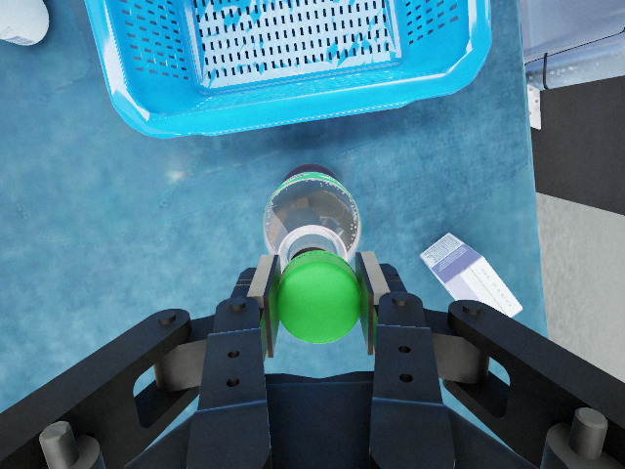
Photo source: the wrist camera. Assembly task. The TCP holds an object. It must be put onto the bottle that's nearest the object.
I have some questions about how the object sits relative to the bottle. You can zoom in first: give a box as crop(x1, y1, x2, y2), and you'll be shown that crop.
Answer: crop(260, 220, 390, 350)
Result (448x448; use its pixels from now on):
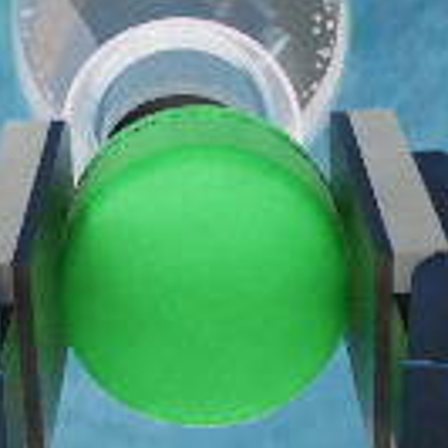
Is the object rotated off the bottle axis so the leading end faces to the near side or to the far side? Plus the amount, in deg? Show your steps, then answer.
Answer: Leading end at (202,239)
10 mm back along its center line: (203,271)
If it were straight, that would be at (204,276)
The difference has a component of 5.3 px to the near side
At about 8.99 px/mm, that's 5.3 / 8.99 = 0.6 mm
Its rear end leans asin(0.6 / 10) = 3° that way, so its leading end points to the far side
Answer: 3° to the far side
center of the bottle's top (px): (182,177)
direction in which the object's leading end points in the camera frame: [0.00, -0.19, 0.98]
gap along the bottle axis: 21.4 mm
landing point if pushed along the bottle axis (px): (198,175)
